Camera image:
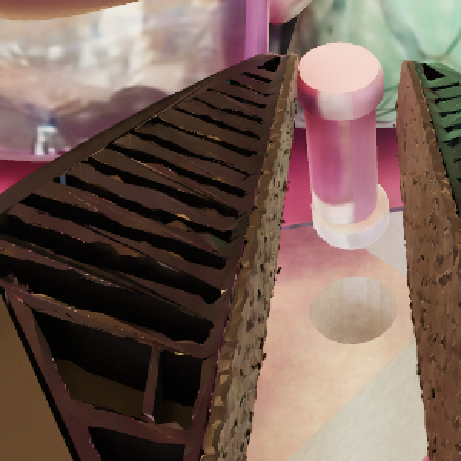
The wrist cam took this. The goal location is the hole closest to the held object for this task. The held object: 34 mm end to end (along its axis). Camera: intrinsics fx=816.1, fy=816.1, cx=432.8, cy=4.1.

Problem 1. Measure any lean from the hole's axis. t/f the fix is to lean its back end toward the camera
false
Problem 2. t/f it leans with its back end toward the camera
true
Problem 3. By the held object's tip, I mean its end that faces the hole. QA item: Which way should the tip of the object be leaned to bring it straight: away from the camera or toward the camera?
The tip should be leaned 8° toward the camera.
